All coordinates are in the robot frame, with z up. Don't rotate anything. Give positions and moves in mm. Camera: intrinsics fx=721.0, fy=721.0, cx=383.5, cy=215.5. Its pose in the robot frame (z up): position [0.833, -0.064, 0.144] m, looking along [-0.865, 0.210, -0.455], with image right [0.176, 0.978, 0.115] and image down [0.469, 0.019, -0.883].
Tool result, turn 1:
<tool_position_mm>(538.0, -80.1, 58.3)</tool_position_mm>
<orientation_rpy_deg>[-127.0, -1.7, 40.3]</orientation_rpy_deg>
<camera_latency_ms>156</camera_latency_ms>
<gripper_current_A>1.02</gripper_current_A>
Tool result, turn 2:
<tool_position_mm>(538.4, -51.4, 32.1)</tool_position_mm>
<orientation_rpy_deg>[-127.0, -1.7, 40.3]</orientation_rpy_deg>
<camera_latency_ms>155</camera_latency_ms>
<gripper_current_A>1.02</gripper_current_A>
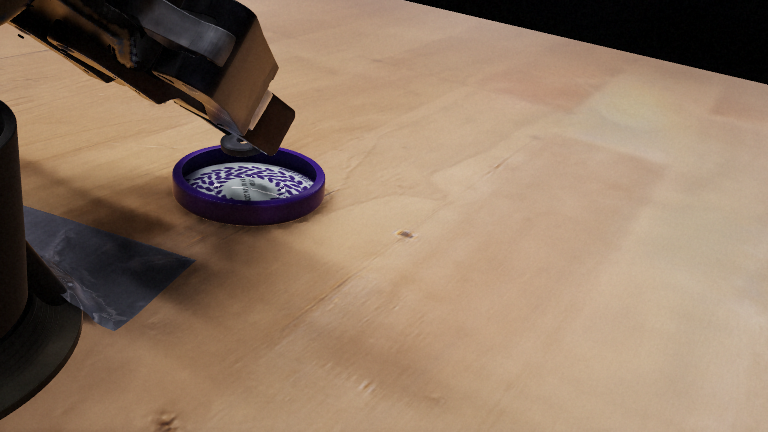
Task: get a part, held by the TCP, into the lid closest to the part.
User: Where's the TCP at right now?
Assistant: (538.4, -51.4, 32.1)
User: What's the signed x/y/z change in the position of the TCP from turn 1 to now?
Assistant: (0.4, 28.7, -26.2)
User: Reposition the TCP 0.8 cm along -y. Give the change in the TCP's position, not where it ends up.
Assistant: (0.0, -8.0, 0.0)
